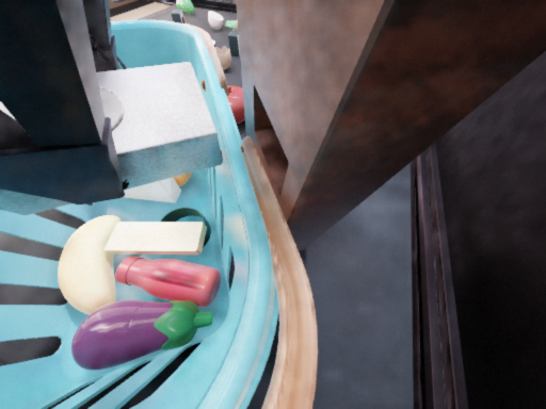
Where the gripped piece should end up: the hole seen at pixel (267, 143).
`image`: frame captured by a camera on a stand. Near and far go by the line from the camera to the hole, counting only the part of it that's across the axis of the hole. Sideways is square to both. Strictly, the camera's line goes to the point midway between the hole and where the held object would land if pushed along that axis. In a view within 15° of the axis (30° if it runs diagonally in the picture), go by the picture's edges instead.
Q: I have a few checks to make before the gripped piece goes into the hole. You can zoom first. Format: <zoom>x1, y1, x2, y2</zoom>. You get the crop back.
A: <zoom>80, 0, 330, 250</zoom>
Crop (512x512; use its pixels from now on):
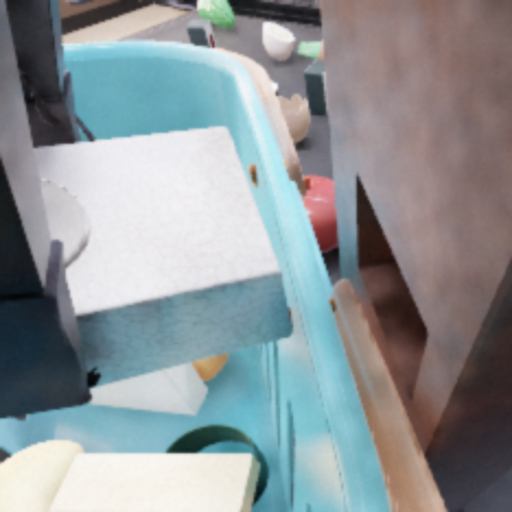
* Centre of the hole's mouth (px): (385, 292)
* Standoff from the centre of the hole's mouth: 17.4 mm
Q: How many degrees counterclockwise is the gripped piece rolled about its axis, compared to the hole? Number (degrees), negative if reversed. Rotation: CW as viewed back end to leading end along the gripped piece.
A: -7
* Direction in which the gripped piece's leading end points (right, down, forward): [0.92, -0.31, 0.25]
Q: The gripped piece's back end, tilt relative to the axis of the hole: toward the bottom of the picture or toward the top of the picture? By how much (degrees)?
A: Down, 1°
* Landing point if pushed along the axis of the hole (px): (349, 223)
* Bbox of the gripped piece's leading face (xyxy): [226, 123, 294, 337]
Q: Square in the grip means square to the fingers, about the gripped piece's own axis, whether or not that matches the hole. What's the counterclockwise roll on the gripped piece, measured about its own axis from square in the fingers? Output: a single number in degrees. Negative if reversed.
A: -17
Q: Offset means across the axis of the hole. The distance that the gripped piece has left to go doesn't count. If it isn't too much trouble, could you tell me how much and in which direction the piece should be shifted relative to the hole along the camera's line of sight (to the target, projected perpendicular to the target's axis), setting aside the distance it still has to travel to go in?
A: 18.7 mm toward the camera
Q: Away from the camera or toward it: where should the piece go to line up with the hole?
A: Toward it
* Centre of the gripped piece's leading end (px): (263, 238)
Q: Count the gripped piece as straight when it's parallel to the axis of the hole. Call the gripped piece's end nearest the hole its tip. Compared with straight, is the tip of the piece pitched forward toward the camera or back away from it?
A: The tip is pitched back away from the camera.
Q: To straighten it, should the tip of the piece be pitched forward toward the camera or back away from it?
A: The tip should be pitched forward toward the camera.
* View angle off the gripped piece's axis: 86°
